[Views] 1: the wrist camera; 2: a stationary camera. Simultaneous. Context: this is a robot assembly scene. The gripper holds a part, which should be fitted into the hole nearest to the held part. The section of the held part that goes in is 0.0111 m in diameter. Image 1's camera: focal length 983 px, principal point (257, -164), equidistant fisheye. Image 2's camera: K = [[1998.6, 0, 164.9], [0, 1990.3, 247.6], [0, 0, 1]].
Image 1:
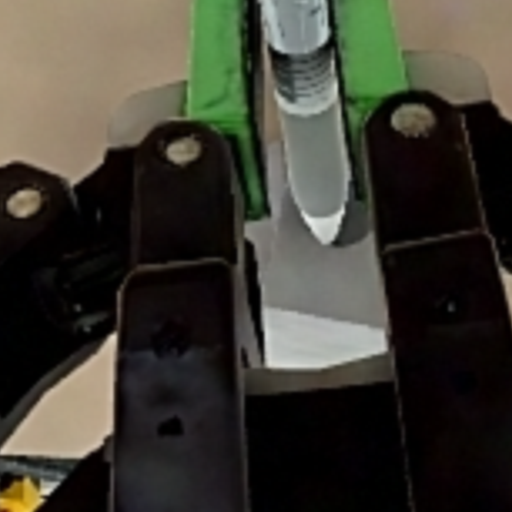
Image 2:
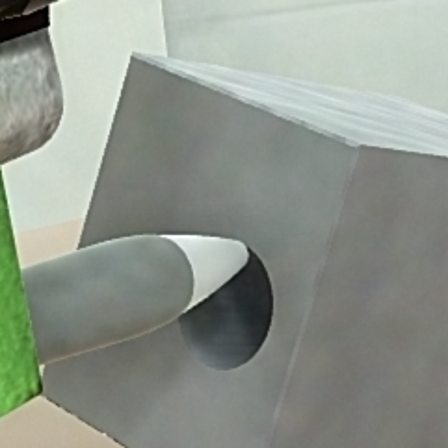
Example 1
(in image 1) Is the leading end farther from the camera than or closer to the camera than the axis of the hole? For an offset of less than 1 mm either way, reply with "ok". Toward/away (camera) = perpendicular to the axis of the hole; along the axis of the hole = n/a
Closer

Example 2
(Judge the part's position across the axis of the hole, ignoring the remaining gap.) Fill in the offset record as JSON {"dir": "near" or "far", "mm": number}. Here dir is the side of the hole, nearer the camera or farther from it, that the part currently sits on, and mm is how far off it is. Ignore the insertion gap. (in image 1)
{"dir": "near", "mm": 7.4}

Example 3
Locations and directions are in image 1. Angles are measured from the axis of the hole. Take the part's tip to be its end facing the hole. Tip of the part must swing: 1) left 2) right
1

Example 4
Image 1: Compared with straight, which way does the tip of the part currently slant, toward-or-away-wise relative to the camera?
Toward the camera

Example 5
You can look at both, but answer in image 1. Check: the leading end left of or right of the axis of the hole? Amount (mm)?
0.8 mm left

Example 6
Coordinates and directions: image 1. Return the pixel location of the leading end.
(326, 237)

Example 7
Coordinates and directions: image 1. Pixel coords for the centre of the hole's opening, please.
(339, 212)

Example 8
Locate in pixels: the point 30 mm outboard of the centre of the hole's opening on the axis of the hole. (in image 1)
(358, 157)

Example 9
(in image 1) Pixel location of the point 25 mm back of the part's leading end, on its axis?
(317, 172)

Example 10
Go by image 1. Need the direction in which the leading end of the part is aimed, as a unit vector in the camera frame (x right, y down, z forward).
[0.12, 0.80, 0.59]

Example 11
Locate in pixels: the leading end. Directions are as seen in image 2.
(237, 253)

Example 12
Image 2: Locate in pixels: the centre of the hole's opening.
(224, 305)

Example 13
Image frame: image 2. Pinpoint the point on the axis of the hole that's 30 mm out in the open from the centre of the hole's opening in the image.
(41, 296)

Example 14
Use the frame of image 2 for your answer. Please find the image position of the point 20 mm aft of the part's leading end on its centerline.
(138, 284)

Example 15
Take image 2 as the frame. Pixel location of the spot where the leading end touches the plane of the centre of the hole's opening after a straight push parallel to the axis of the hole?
(250, 254)

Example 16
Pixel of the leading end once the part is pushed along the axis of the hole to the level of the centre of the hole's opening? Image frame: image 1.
(325, 240)

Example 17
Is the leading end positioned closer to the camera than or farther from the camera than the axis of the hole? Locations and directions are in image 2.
Closer

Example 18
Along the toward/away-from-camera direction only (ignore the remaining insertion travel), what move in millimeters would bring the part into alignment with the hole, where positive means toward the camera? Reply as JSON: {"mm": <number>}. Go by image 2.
{"mm": -3.9}
